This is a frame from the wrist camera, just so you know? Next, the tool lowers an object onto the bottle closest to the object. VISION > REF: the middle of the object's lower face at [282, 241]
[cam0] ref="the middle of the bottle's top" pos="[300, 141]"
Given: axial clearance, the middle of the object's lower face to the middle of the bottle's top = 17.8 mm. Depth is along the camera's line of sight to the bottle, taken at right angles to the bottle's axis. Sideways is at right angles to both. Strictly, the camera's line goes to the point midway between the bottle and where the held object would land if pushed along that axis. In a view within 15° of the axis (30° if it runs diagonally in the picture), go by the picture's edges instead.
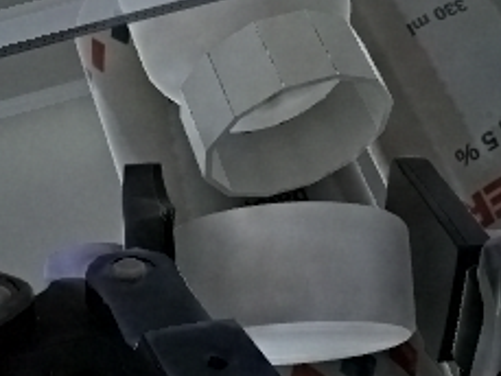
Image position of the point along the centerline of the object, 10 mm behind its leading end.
[286, 297]
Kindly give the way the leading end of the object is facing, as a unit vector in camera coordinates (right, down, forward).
[0.00, -0.93, 0.37]
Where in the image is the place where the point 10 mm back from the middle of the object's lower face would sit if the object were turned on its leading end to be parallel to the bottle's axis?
[302, 291]
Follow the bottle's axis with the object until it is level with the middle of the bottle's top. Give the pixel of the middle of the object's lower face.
[249, 158]
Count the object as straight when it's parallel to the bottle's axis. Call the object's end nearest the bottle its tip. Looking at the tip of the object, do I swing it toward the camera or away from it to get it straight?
Away
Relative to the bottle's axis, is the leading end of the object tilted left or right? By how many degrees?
17 deg right
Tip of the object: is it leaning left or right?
Right.
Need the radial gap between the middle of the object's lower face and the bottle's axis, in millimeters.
10.1
